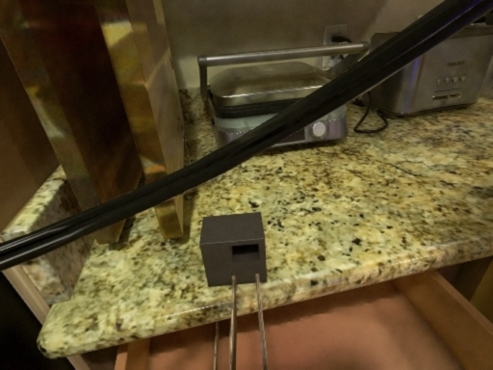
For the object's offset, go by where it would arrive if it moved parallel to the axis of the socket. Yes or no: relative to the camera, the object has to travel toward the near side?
Yes

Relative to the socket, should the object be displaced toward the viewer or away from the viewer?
Toward the viewer

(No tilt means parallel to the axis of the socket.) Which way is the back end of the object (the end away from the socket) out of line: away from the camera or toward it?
Toward it

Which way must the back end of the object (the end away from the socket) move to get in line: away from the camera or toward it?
Away from the camera

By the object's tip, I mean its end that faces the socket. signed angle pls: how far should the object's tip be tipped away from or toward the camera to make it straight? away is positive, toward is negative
-14°
